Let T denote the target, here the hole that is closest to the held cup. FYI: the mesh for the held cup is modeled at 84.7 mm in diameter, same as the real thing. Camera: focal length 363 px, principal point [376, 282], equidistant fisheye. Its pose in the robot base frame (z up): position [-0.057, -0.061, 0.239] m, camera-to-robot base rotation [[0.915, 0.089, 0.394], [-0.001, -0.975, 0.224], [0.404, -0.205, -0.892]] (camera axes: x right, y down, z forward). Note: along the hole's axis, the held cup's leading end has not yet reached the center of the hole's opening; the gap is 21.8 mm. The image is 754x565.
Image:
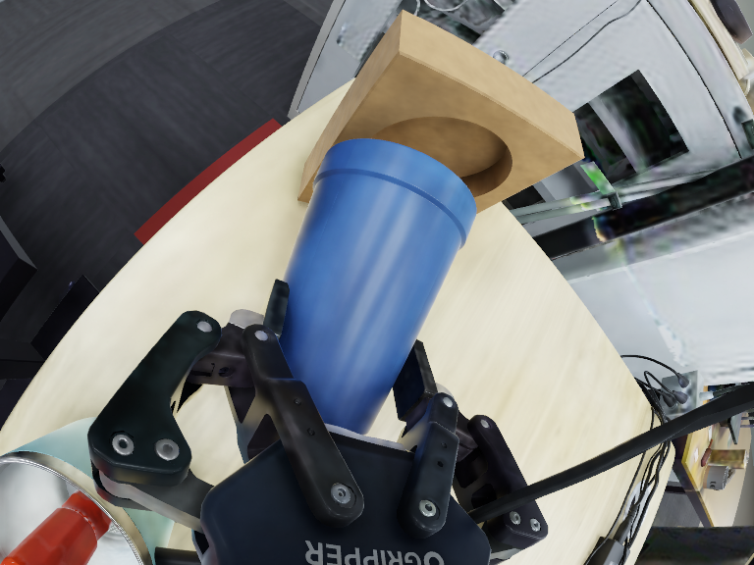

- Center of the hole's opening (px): [437, 166]
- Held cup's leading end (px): [398, 191]
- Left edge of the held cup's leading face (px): [325, 171]
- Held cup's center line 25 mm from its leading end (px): [381, 232]
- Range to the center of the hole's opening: 20.9 cm
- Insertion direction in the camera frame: [0.08, -0.96, 0.26]
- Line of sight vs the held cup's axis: 63°
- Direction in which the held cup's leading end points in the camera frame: [0.36, -0.91, 0.22]
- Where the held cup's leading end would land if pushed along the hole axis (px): [400, 157]
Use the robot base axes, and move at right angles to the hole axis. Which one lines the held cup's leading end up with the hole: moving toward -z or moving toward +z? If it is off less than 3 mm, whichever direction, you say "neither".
+z
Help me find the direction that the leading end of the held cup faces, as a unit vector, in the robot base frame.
[0.34, 0.93, 0.13]
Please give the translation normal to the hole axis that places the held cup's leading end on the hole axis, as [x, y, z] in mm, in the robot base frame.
[21.1, -2.0, 3.7]
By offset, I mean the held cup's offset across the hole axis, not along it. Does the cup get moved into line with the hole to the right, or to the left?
right
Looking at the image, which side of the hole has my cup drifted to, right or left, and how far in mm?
Left, 20 mm
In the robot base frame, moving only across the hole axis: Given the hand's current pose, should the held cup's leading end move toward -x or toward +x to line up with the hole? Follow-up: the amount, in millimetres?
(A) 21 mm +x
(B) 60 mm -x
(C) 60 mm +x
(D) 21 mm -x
A
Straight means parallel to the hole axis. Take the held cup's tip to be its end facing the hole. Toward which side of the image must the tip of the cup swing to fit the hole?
Left
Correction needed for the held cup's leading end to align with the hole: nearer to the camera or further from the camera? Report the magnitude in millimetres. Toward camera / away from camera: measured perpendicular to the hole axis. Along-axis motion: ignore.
7 mm further
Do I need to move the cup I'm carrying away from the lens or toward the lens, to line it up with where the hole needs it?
I need to move it away from the lens.
